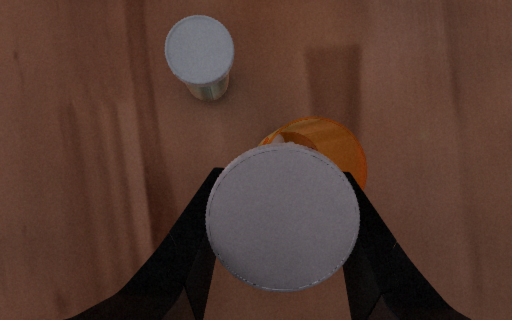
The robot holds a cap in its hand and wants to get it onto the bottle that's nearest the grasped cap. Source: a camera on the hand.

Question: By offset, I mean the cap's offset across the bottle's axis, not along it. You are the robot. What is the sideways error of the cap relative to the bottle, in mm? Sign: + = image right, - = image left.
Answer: -16.1 mm
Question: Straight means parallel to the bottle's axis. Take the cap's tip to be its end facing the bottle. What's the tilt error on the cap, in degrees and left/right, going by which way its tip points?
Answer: 6° right
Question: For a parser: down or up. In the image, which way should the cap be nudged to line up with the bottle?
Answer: up
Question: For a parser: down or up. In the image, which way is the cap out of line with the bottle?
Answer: down
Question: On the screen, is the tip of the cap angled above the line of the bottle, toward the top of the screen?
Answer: Yes
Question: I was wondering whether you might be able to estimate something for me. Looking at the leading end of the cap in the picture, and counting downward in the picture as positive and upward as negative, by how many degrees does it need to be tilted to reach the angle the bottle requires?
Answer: +10°
